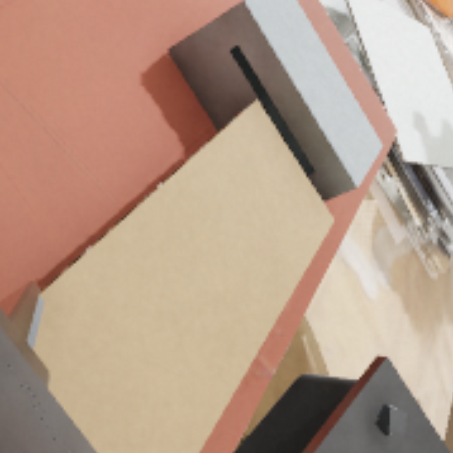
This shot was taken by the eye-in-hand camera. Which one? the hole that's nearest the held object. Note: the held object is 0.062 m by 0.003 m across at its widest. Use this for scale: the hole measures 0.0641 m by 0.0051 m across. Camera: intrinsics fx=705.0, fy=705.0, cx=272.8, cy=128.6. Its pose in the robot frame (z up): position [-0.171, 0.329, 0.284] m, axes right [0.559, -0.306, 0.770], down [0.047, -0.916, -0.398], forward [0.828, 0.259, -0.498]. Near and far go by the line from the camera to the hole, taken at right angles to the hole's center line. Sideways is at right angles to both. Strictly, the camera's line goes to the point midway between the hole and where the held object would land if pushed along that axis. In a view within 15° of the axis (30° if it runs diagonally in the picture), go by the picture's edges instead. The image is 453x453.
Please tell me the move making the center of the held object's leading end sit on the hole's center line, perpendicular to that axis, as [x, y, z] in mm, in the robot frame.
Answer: [-9.9, 19.9, 0.0]

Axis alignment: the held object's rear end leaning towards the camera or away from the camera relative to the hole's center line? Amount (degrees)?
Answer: 0 deg

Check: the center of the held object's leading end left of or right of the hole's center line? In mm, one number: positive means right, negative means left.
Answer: +21.2

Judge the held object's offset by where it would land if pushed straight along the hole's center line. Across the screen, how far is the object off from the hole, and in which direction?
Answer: 21.2 mm to the right

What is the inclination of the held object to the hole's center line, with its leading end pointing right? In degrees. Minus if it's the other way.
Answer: -1

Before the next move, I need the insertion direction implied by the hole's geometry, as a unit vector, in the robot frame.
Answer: [0.90, 0.44, 0.00]

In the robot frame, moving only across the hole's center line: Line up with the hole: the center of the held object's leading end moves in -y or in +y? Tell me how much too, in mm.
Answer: +y, 19.9 mm

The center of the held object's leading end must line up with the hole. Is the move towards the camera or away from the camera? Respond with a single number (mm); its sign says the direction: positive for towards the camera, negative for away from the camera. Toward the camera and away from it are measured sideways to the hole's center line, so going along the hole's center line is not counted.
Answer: +6.6

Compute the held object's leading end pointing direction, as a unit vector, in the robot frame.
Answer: [0.89, 0.46, 0.00]
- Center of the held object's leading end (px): (294, 161)
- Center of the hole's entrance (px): (272, 111)
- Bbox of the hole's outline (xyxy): [229, 44, 315, 176]
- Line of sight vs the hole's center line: 30 deg
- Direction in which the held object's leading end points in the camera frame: [0.36, -0.37, 0.86]
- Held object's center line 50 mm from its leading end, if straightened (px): (247, 217)
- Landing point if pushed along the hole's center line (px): (299, 154)
